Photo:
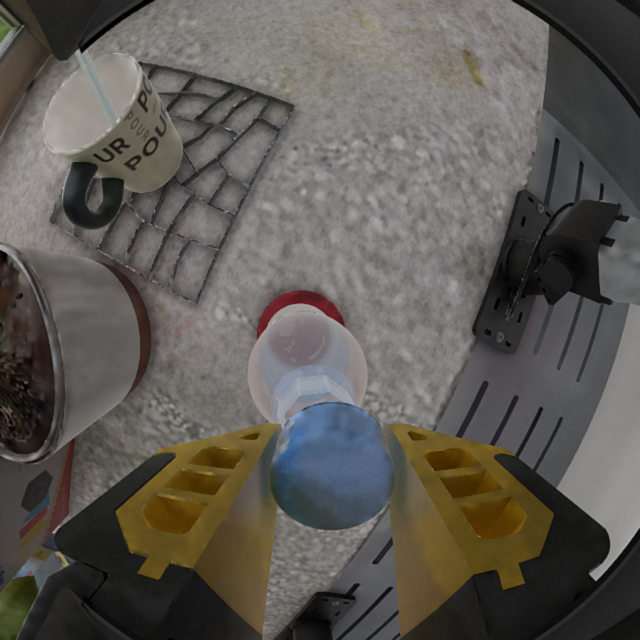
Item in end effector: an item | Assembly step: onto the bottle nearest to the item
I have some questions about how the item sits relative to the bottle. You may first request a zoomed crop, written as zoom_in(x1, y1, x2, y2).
zoom_in(230, 360, 400, 530)
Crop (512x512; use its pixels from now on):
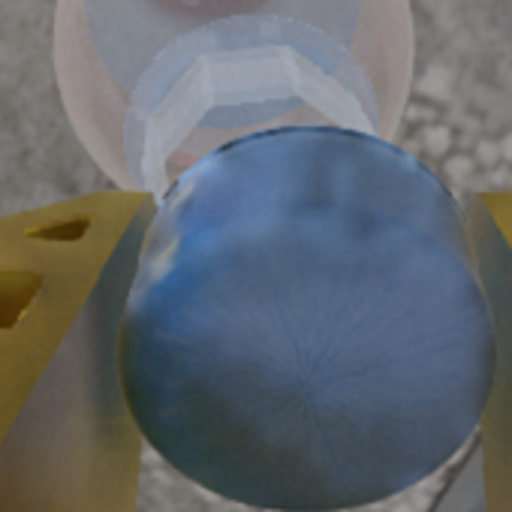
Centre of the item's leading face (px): (308, 275)
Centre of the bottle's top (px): (266, 200)
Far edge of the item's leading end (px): (338, 404)
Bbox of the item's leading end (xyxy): [143, 121, 473, 407]
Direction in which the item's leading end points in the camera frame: [0.04, -0.07, 1.00]
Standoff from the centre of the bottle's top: 10.4 mm
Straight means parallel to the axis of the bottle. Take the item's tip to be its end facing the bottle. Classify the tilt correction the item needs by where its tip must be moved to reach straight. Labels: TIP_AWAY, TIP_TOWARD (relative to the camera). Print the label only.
TIP_TOWARD
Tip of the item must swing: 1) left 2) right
1
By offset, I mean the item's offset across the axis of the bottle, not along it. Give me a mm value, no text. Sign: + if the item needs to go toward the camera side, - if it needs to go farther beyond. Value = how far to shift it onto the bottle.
4.2
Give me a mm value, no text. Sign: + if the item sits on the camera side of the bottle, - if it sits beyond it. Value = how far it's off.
-4.2
